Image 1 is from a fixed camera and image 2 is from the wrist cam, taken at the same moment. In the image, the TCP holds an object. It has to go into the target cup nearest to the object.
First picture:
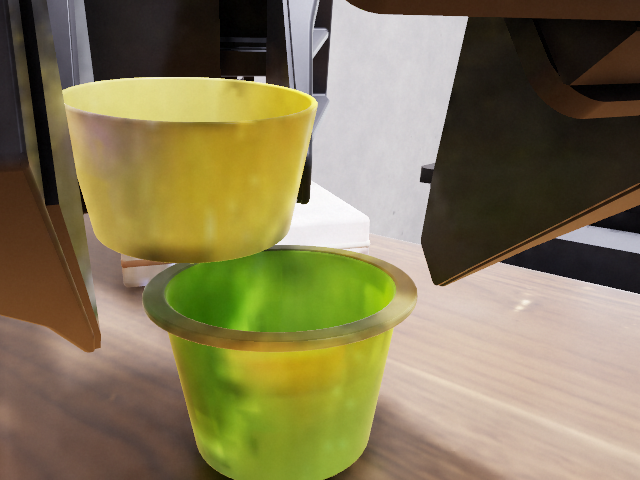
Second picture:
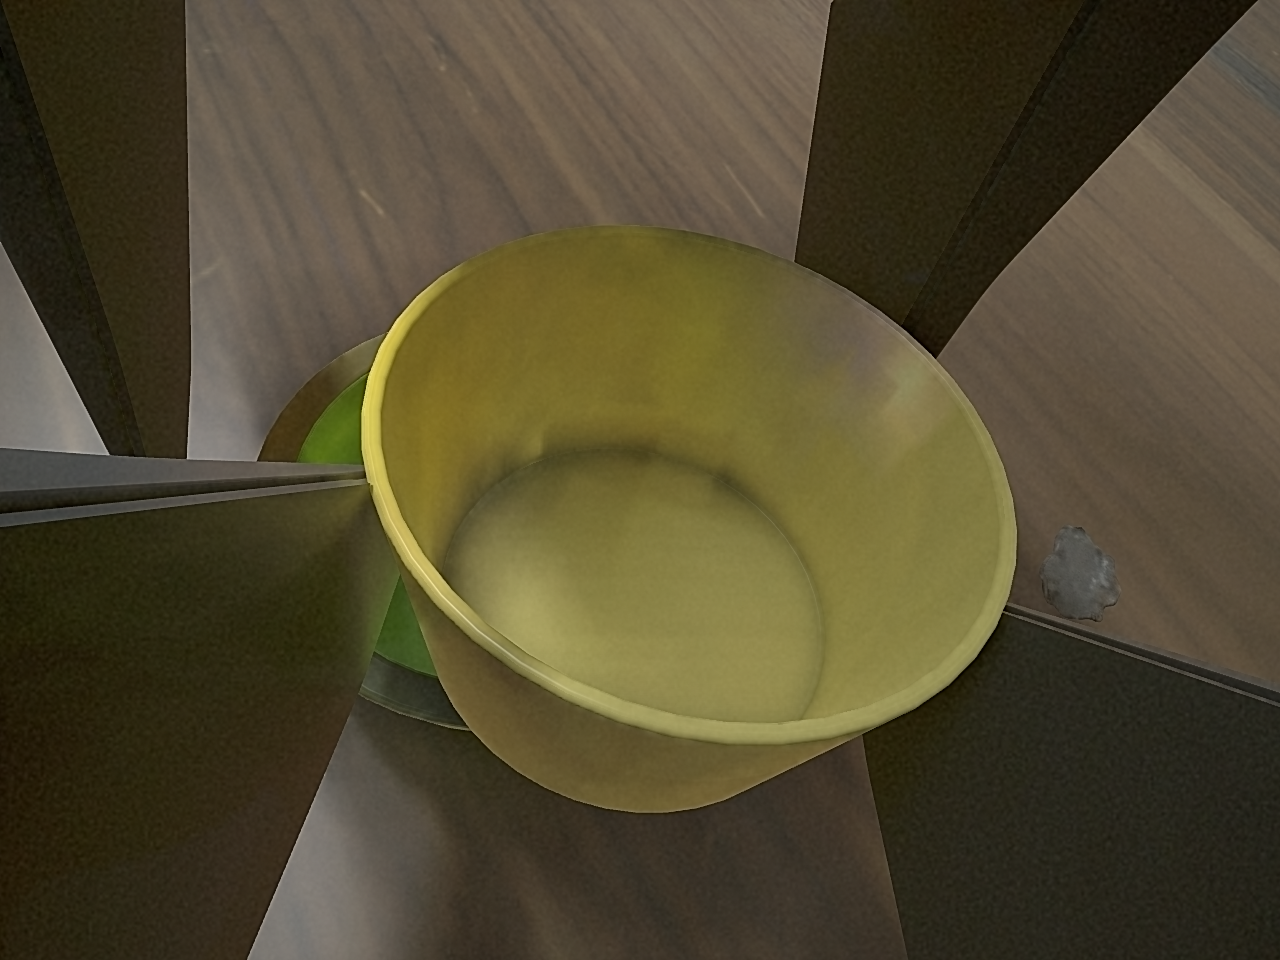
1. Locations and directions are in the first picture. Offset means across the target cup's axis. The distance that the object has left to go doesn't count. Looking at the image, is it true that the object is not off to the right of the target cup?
Yes
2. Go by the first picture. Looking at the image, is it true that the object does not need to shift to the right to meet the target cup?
No
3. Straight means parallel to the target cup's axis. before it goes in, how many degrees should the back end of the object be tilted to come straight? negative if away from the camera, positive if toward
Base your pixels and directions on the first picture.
-7°
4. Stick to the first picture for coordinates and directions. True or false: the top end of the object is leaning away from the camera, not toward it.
False
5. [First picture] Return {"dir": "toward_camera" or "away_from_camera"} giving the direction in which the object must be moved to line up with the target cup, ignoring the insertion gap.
{"dir": "toward_camera"}
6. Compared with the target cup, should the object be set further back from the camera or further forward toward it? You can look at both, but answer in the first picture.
Further forward
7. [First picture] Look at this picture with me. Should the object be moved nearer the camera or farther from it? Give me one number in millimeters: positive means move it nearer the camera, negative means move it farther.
+14.0 mm
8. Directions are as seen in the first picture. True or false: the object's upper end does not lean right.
false
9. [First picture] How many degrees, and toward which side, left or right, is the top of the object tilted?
2 degrees, right
